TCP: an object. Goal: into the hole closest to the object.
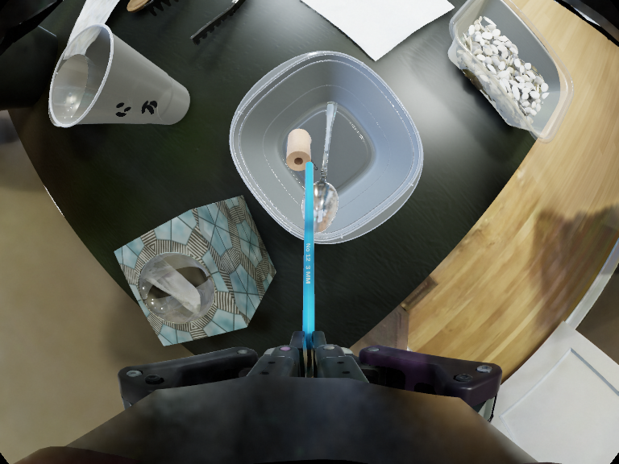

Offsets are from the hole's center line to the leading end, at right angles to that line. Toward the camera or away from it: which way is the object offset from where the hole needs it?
Toward

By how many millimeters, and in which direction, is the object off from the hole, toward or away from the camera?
2.0 mm toward the camera

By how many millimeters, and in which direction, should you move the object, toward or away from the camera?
2.0 mm away from the camera

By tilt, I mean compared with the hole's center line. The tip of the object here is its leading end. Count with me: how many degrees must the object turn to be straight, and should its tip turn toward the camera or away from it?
5 degrees, away from the camera.

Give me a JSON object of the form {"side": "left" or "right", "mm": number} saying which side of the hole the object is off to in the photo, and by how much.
{"side": "right", "mm": 10.0}

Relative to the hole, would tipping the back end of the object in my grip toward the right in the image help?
Yes

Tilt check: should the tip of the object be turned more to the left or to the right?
left
